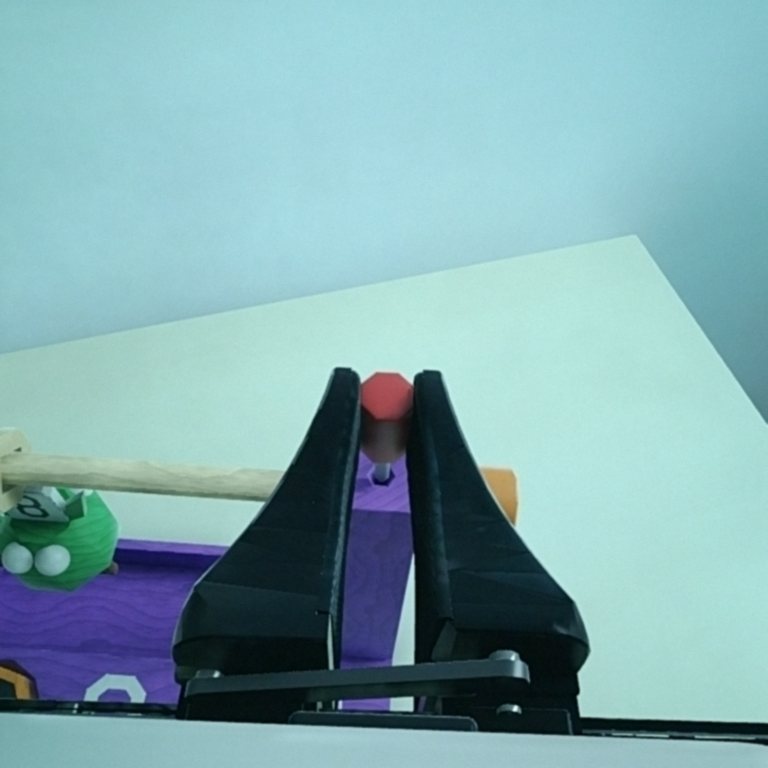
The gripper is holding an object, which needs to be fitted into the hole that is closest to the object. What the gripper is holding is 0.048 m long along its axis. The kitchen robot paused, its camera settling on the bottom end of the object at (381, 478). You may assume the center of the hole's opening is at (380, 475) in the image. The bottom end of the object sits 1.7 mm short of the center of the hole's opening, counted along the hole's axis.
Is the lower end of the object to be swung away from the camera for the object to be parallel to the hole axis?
No

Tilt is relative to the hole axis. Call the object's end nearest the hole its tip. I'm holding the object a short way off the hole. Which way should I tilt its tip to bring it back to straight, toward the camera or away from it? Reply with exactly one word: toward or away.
toward

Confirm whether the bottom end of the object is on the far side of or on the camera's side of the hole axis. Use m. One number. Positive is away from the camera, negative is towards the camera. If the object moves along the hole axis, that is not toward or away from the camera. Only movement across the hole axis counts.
-0.0018

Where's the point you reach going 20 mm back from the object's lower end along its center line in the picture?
(383, 447)

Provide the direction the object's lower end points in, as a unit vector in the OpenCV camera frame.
[-0.03, 0.51, 0.86]

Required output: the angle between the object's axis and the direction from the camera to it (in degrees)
23°

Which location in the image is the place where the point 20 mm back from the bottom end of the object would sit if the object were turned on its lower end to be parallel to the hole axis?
(384, 443)

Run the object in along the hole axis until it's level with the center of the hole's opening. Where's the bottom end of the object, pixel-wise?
(381, 481)
